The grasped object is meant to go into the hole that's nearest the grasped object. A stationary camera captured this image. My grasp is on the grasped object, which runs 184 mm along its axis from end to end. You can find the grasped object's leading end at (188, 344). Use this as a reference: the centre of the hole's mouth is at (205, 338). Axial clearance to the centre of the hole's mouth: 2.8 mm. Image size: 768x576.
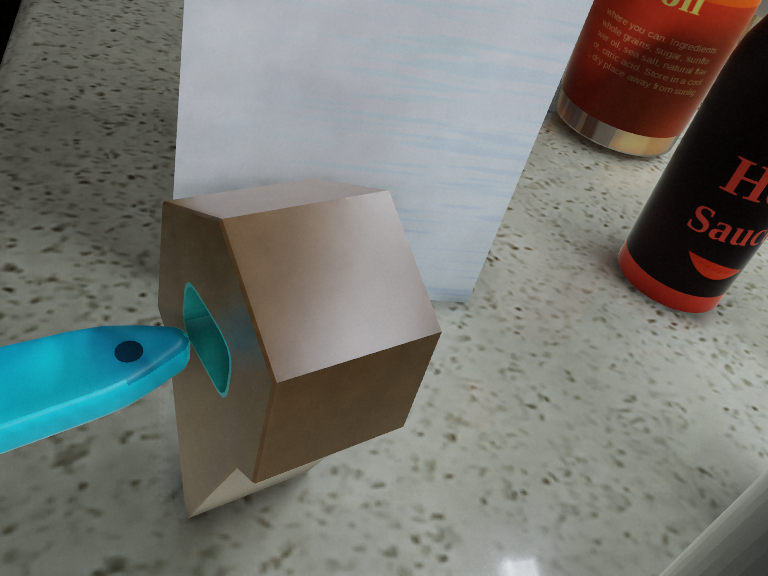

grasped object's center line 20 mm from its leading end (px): (80, 375)
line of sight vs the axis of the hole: 72°
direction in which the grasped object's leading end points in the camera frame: [0.83, -0.23, 0.50]
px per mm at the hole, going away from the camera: 1.7
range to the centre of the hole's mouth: 14.6 cm
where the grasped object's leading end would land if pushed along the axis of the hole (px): (202, 340)
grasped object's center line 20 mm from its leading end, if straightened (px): (80, 372)
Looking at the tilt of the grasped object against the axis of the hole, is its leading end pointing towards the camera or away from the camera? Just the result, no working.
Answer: towards
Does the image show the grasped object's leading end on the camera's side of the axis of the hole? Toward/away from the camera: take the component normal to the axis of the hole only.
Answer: no
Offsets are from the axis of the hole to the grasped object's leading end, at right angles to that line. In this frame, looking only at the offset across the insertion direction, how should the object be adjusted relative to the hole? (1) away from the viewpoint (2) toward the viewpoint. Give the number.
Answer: 2
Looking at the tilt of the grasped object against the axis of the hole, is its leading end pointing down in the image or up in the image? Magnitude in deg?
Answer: 1° up
